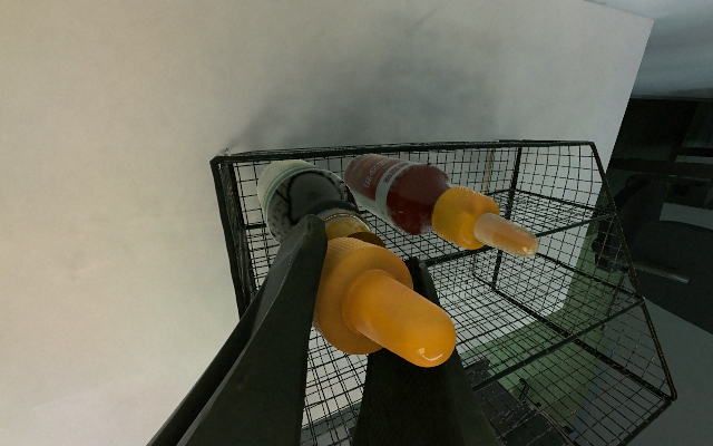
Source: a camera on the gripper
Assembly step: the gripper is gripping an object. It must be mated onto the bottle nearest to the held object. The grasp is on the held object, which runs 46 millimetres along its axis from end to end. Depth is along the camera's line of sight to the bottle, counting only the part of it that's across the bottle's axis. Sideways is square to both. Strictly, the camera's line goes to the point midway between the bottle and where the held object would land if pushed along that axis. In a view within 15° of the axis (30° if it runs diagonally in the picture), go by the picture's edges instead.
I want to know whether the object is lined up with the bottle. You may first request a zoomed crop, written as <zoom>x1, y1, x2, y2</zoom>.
<zoom>170, 106, 510, 446</zoom>
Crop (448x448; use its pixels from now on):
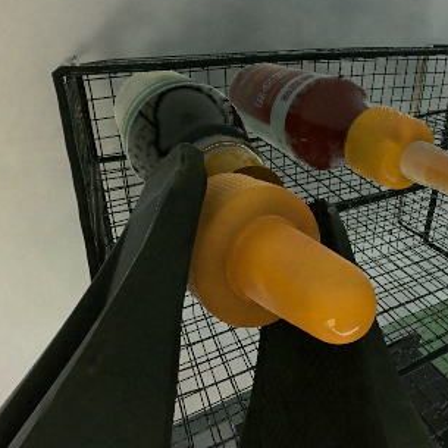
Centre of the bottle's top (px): (247, 206)
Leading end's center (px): (227, 235)
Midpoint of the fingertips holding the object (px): (246, 189)
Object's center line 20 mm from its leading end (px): (264, 260)
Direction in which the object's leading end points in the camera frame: [-0.43, -0.04, 0.90]
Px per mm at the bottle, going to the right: 3.4
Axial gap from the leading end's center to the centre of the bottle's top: 9.5 mm
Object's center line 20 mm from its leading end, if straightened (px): (261, 285)
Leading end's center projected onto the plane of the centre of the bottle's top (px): (215, 217)
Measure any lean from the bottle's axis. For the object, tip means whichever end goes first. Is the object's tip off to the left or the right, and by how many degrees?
The left, 10°
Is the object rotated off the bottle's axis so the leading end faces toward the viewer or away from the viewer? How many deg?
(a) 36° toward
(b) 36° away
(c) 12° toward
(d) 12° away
d
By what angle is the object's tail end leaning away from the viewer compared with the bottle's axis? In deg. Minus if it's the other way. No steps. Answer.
-12
